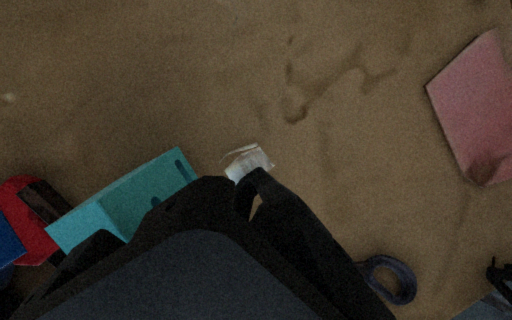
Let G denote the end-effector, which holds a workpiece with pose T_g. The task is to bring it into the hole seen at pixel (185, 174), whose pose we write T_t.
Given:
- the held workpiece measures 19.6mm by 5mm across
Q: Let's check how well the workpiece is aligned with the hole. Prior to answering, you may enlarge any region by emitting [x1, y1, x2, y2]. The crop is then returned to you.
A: [120, 130, 280, 290]
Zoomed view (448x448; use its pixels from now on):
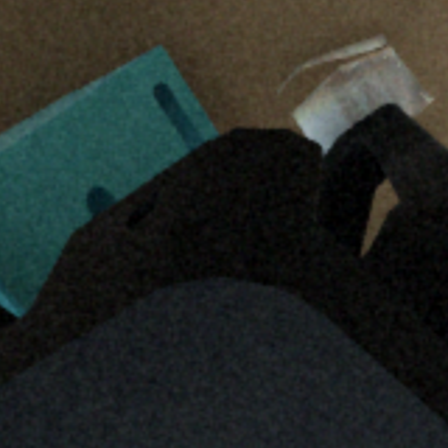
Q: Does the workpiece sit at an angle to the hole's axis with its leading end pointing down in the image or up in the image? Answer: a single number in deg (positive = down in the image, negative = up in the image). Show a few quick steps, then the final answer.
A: Leading end at (308, 138)
20 mm back along its center line: (388, 90)
If it were straight, that would be at (390, 99)
The difference has a component of 8.1 px up in the image
At about 4.77 px/mm, that's 8.1 / 4.77 = 1.7 mm
Its tail end leans asin(1.7 / 20) = 5° that way, so its leading end points down in the image
Final answer: 5
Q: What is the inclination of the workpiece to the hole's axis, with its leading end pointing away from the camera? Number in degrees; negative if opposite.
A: -14
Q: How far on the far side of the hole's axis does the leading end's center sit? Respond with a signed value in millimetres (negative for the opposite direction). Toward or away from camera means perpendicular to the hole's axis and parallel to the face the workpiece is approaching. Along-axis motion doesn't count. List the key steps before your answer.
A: Leading end at (308, 138), hole at (183, 124)
Gap along the axis ≈ 30.2 mm
Pushed straight in, it lands at (194, 193)
Its miss has a component of 21.4 px towards the camera
Scale that way ≈ 2.3 px/mm
Offset = 21.4 / 2.3 = 9.3 mm
Final answer: -9.3
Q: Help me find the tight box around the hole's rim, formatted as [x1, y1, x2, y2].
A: [149, 79, 214, 171]
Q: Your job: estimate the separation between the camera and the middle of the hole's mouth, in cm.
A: 17.3 cm
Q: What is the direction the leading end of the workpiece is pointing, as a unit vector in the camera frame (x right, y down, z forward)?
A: [-0.85, 0.52, 0.01]
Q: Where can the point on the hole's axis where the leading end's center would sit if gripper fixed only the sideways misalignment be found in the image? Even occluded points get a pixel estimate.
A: (290, 69)
